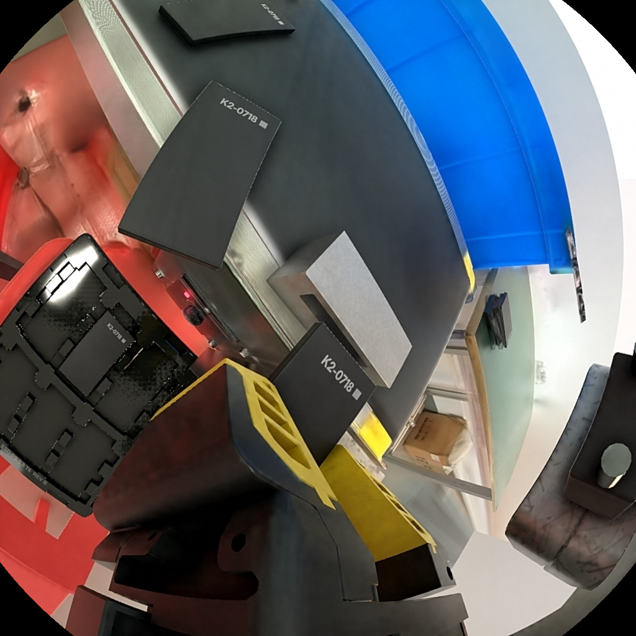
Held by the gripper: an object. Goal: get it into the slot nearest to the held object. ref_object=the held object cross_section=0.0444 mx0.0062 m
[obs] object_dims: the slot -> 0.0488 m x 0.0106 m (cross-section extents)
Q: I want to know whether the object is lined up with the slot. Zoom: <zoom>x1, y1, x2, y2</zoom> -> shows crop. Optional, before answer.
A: <zoom>260, 260, 460, 460</zoom>
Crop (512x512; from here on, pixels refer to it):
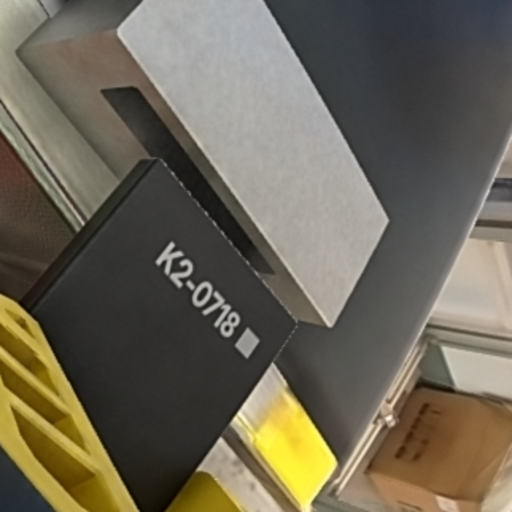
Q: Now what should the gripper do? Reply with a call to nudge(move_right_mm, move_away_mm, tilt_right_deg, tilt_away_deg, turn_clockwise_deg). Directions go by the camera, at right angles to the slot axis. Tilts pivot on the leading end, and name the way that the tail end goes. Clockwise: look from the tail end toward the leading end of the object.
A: nudge(-10.5, -0.3, 2, -2, 6)
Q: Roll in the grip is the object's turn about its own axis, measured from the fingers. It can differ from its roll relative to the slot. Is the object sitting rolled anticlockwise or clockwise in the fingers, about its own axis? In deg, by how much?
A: 1° anticlockwise
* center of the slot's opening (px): [193, 188]
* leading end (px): [225, 246]
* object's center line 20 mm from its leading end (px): [158, 335]
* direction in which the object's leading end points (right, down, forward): [0.59, -0.70, 0.40]
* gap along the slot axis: 5.5 mm
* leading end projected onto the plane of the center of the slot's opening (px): [241, 222]
